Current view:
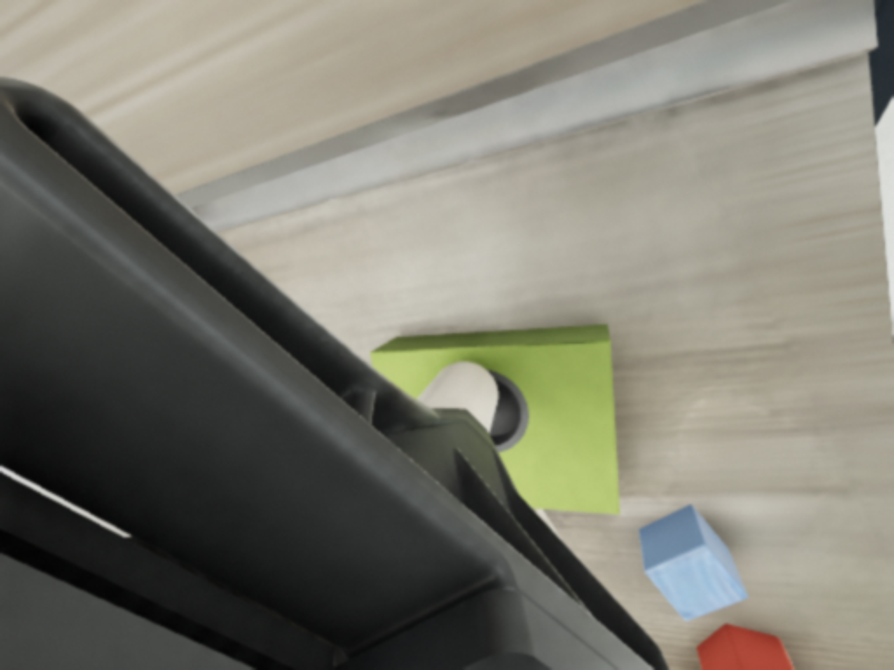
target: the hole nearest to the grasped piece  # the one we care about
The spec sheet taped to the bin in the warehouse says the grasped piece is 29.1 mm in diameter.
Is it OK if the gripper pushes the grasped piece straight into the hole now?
Not yet. Swing the grasped piece's tail end 7° left and 5° down in the image, pivoting on its leading end. Shift the grasped piece 7.6 mm right and 9.3 mm down in the image. Then push it straight in.
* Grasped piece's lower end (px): [465, 393]
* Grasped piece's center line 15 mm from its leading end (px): [459, 404]
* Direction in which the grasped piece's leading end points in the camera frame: [0.19, -0.16, 0.97]
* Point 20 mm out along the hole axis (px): [472, 431]
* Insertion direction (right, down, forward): [0.30, -0.23, 0.92]
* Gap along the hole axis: 3.5 mm
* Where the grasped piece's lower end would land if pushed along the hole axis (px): [467, 390]
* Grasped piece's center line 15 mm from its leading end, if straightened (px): [455, 406]
